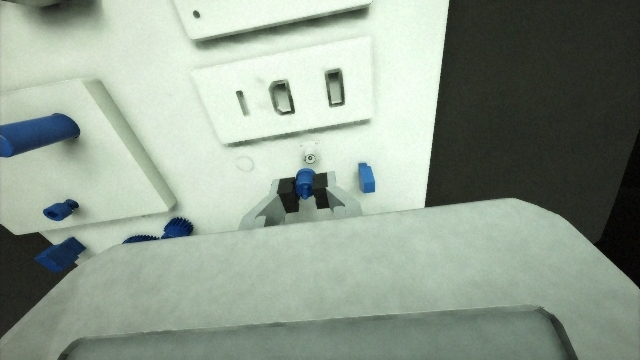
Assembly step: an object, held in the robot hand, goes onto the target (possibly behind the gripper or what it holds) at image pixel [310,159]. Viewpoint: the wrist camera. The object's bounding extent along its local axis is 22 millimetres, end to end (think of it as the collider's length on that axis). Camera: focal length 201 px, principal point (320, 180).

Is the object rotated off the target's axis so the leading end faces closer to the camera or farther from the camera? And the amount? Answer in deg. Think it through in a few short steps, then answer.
If it were straight, the object would be seen about 29° from end-on
It's seen about 37° from end-on
Its rear end leans 37 - 29 = 8° farther from the camera, so its leading end points closer to the camera
Answer: 8° closer
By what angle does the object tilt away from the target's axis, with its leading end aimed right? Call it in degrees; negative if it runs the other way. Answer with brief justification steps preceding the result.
Leading end at (306, 176)
20 mm back along its center line: (305, 195)
If it were straight, that would be at (305, 191)
The difference has a component of 0.3 px left
At about 1.6 px/mm, that's 0.3 / 1.6 = 0.2 mm
Its rear end leans asin(0.2 / 20) = 1° that way, so its leading end points right
Answer: 1
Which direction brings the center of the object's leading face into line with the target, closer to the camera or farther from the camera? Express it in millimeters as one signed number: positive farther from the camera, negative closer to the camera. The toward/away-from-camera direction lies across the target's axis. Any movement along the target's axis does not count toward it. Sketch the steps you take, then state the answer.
Leading end at (306, 176), target at (310, 159)
Gap along the axis ≈ 15.8 mm
Pushed straight on, it lands at (306, 166)
Its miss has a component of 7.2 px farther from the camera
Scale that way ≈ 1.18 px/mm
Offset = 7.2 / 1.18 = 6.1 mm
Answer: -6.1
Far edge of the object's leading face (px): (306, 184)
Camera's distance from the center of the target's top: 15.4 cm
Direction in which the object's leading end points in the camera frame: [-0.01, -0.62, 0.78]
